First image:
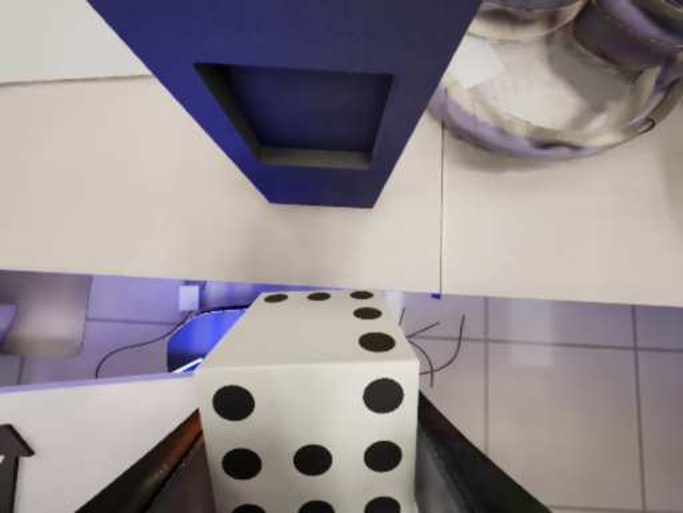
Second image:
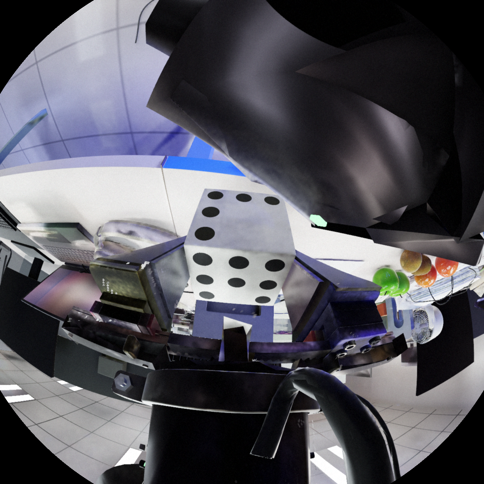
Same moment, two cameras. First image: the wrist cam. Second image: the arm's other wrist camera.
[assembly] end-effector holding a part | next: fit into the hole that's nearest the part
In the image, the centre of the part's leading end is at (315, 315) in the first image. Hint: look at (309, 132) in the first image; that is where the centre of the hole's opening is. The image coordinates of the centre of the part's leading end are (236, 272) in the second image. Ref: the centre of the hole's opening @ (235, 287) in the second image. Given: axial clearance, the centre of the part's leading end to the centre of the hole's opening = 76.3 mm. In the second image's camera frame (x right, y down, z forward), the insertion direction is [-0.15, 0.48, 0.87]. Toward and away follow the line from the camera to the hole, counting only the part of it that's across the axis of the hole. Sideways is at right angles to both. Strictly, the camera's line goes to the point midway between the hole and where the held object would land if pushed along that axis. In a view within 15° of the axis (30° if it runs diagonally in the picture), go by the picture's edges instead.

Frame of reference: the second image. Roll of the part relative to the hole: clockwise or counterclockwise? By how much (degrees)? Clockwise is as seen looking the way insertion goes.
1 degree clockwise
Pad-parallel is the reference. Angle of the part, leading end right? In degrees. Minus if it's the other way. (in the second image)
0
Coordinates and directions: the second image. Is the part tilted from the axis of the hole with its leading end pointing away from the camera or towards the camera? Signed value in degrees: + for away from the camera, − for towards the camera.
-14
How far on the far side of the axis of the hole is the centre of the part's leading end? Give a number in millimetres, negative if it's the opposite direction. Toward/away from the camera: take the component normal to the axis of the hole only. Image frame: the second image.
-10.8
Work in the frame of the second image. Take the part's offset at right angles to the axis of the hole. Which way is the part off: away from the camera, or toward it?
toward
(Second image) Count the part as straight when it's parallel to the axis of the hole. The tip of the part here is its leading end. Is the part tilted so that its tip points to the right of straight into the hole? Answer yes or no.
yes
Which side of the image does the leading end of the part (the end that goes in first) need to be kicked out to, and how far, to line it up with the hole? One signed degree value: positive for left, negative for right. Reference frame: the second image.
9°
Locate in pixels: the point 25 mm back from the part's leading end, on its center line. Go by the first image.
(319, 374)
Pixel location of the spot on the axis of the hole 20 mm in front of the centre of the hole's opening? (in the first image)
(306, 177)
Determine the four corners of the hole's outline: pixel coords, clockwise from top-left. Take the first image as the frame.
(190, 61), (402, 74), (371, 170), (259, 163)
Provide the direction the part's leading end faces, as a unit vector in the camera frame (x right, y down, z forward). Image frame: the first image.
[-0.03, -0.98, -0.19]
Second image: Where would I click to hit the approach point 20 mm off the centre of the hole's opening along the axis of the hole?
(237, 282)
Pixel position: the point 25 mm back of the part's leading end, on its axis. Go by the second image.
(238, 251)
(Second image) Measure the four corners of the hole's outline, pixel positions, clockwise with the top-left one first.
(212, 260), (262, 265), (260, 315), (205, 310)
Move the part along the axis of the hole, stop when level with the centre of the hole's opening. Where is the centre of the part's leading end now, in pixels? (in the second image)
(228, 294)
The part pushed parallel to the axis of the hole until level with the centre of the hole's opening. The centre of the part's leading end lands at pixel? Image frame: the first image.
(326, 120)
